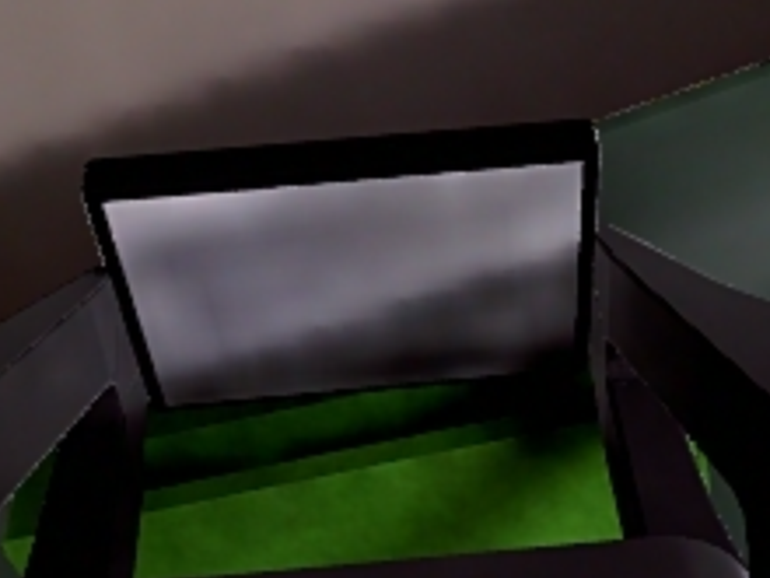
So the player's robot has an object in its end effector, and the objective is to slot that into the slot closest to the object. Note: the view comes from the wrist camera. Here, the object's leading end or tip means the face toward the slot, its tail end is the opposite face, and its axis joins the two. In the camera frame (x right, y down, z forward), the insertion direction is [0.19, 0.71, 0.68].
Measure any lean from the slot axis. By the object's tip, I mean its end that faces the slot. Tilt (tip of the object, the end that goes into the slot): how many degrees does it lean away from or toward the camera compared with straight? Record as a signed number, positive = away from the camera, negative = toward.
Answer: 8°
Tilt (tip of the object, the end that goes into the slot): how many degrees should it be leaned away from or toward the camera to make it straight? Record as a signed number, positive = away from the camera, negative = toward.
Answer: -8°
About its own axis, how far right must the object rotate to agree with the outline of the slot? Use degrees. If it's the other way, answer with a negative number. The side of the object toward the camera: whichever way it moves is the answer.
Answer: 0
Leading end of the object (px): (371,377)
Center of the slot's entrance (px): (307,431)
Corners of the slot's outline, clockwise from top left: (95,449), (524,360), (532,411), (86,503)
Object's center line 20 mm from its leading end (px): (355,252)
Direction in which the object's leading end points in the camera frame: [0.02, 0.67, 0.74]
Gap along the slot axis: 5.0 mm
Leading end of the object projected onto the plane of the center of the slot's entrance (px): (382,406)
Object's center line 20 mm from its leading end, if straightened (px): (324,246)
